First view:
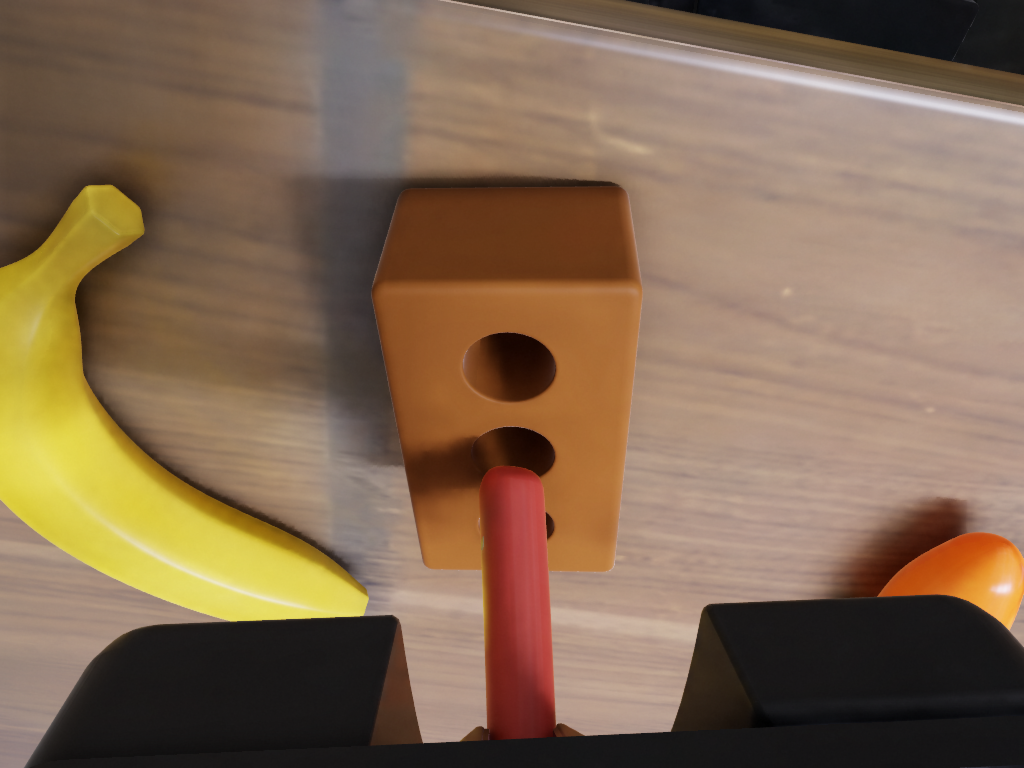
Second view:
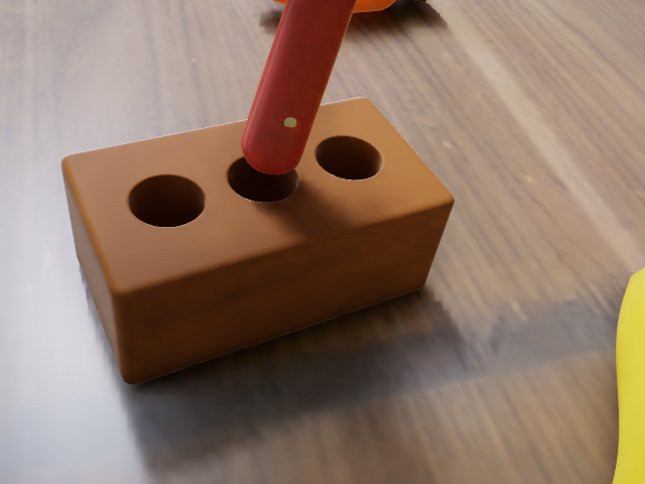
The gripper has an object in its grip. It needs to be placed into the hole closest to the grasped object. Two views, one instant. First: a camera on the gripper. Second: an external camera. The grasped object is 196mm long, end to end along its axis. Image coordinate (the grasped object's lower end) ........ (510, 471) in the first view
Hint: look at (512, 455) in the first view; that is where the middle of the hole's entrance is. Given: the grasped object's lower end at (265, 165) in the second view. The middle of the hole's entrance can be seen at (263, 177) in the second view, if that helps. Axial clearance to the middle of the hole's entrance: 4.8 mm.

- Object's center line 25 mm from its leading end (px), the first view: (506, 575)
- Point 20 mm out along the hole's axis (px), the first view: (509, 523)
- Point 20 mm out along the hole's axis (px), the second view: (268, 120)
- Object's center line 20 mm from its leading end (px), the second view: (288, 105)
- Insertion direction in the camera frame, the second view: [-0.12, 0.68, 0.72]
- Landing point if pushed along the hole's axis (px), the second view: (264, 178)
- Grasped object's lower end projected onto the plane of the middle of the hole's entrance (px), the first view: (511, 456)
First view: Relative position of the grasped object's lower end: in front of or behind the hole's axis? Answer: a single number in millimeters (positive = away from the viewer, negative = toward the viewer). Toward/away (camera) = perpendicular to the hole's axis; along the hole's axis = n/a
0.1
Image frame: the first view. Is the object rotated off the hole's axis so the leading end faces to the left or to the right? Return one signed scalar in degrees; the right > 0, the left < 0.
-1
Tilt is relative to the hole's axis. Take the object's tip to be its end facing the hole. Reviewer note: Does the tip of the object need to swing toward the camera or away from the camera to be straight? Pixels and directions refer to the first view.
The tip needs to swing 15° away from the camera.
